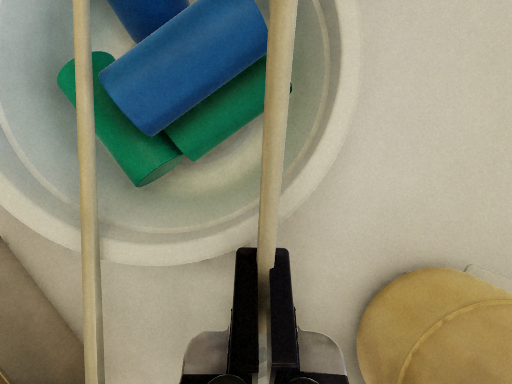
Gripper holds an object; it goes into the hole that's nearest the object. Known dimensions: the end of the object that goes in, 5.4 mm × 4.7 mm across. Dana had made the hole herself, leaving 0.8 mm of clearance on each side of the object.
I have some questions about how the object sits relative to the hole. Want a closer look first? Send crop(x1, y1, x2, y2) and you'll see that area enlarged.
crop(190, 260, 310, 380)
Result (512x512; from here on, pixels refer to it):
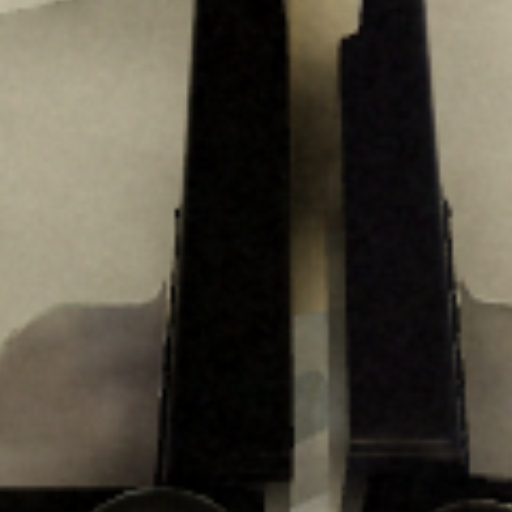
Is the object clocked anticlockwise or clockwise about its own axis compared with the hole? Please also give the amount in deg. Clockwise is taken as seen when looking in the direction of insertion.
Clockwise, 20.9°
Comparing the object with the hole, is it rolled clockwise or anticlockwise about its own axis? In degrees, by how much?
Clockwise, 20.9°
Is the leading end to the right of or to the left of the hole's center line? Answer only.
Left
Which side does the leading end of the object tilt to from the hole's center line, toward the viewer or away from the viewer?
Away
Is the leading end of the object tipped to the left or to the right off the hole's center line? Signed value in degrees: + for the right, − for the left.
-0.6
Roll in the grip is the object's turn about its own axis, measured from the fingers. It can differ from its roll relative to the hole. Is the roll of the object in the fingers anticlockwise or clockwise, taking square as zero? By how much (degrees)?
Anticlockwise, 6.1°
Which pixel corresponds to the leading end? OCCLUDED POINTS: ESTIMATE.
(301, 292)
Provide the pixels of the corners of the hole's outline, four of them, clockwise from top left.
(255, 394), (318, 366), (350, 419), (284, 449)
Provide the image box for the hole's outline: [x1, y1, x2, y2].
[255, 366, 350, 449]
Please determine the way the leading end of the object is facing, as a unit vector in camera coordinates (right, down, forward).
[-0.03, 0.84, 0.54]
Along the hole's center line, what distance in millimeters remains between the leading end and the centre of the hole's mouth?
15 mm
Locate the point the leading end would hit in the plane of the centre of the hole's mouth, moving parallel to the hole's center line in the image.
(295, 404)
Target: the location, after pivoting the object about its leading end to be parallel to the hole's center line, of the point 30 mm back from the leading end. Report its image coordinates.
(315, 20)
